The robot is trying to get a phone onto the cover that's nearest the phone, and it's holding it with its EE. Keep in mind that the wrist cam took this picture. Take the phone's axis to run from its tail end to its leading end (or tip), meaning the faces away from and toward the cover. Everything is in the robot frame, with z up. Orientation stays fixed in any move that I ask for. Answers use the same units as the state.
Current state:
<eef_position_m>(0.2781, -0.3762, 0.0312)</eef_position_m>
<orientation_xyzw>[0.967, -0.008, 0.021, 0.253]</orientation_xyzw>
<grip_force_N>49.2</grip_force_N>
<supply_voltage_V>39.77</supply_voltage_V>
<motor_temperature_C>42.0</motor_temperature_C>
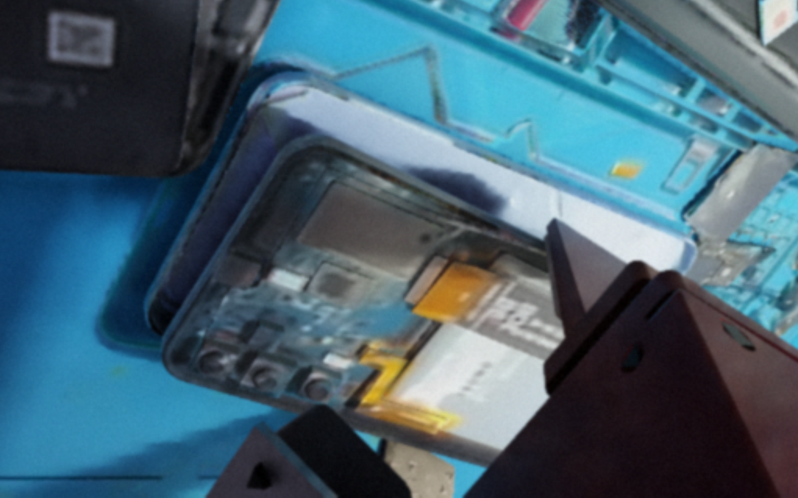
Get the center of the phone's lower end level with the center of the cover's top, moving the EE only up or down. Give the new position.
(0.2781, -0.3762, 0.0119)
